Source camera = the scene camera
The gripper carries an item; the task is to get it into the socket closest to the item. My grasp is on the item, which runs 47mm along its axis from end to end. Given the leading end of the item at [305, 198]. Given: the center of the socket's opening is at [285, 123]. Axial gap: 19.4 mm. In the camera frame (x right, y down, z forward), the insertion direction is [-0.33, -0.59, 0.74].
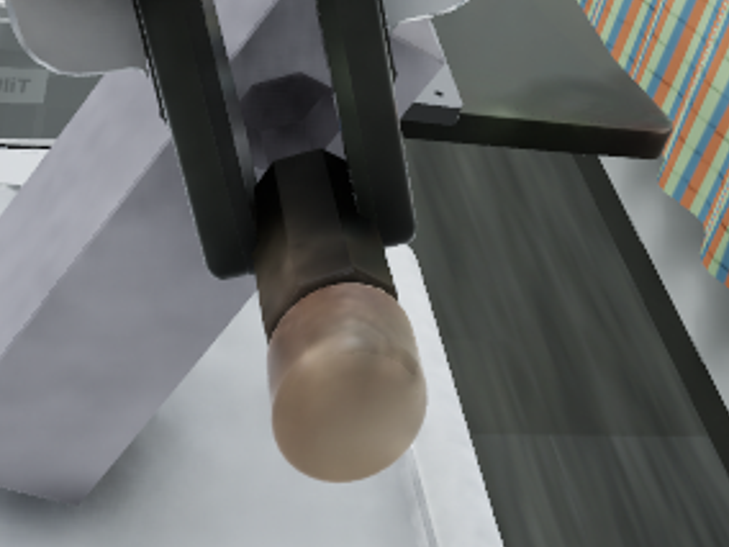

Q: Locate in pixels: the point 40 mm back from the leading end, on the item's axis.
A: [352, 379]
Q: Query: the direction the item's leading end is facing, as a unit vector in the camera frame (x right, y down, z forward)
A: [-0.31, -0.43, 0.85]
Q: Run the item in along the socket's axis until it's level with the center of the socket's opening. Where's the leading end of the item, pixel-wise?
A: [281, 110]
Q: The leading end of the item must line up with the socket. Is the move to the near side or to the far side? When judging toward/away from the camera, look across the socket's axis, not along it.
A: Far side
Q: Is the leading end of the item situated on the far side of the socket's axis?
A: No
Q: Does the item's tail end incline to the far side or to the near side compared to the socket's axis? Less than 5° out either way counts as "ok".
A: Near side
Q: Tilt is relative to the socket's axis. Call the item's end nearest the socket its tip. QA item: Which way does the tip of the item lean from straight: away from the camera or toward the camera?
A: The tip leans 11° away from the camera.
